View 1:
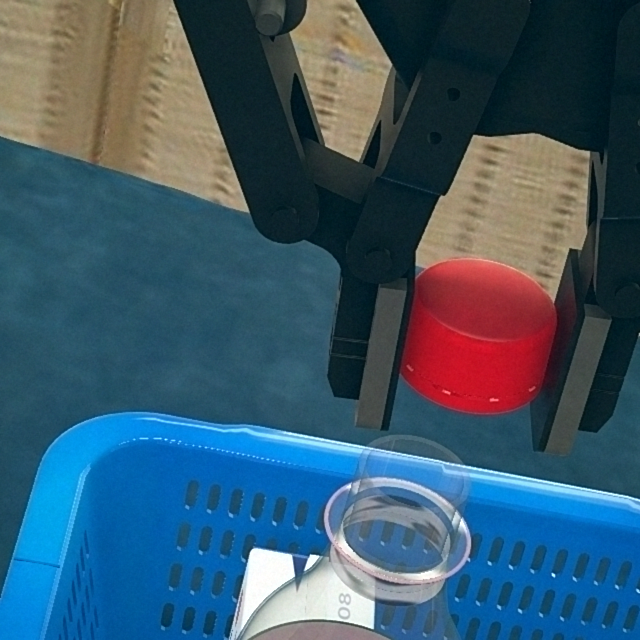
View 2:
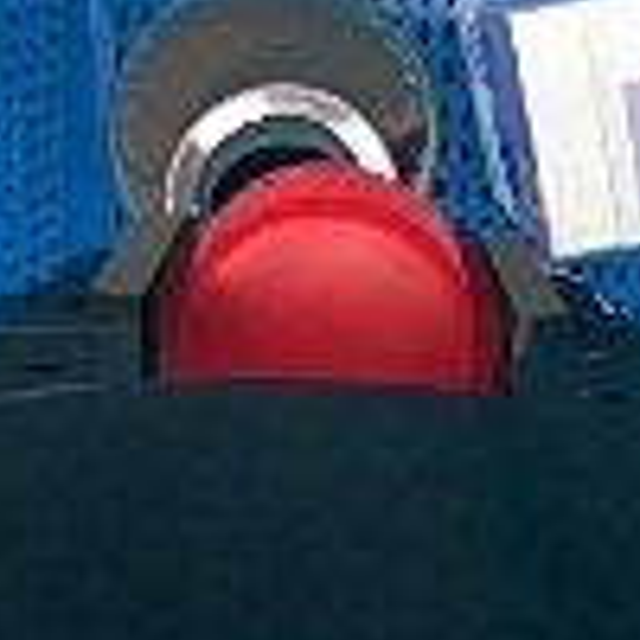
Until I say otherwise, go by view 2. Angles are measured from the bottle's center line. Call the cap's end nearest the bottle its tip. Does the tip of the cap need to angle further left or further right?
Further left
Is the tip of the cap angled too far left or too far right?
Too far right
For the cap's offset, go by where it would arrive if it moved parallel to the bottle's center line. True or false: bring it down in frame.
False
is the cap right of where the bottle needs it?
yes
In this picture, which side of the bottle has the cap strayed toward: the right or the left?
It has strayed toward the right.
